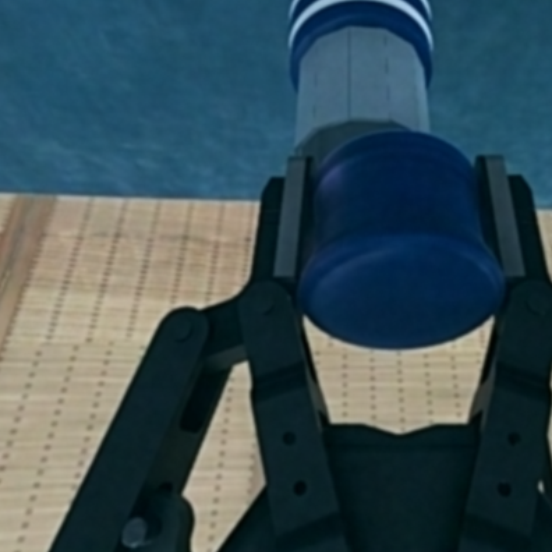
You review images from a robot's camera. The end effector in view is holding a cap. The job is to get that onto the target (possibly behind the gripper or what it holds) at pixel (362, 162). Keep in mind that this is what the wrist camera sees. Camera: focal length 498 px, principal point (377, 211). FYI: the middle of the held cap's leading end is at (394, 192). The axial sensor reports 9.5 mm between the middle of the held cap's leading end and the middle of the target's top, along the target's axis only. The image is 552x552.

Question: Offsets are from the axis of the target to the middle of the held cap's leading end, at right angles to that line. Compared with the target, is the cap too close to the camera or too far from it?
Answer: Too far
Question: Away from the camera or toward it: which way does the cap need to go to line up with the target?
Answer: toward
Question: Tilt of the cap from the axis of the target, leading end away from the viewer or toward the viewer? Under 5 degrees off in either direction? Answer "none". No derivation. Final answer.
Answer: away
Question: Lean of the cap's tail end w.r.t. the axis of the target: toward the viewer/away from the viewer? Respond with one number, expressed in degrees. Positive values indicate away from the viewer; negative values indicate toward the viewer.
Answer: -11
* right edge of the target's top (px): (431, 160)
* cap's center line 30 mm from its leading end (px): (400, 280)
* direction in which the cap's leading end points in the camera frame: [-0.02, -0.75, 0.66]
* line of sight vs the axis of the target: 54 degrees
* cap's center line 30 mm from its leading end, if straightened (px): (400, 291)
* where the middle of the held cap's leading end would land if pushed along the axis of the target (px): (393, 165)
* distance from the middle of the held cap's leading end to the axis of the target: 9.3 mm
